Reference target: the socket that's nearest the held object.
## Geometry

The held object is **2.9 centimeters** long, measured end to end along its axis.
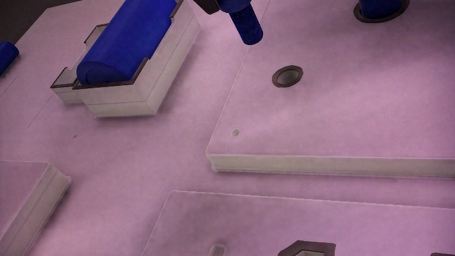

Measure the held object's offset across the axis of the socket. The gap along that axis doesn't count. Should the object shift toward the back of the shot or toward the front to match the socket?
Toward the front
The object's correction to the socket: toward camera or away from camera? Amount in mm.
Toward camera, 4 mm.
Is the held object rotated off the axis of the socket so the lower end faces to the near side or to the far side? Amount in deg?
far side, 14°
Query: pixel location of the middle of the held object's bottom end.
[253, 37]
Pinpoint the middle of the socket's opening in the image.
[287, 76]
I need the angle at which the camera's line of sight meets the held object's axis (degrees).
44°
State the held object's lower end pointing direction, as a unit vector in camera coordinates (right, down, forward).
[0.33, 0.47, 0.82]
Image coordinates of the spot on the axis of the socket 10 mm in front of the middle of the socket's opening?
[279, 57]
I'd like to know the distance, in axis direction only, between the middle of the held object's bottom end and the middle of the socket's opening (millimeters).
20 mm
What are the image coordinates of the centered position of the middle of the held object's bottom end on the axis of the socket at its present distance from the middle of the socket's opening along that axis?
[270, 35]
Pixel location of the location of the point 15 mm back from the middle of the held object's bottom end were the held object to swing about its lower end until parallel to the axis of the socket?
[238, 3]
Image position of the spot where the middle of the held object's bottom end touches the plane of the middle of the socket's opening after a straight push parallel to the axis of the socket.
[270, 76]
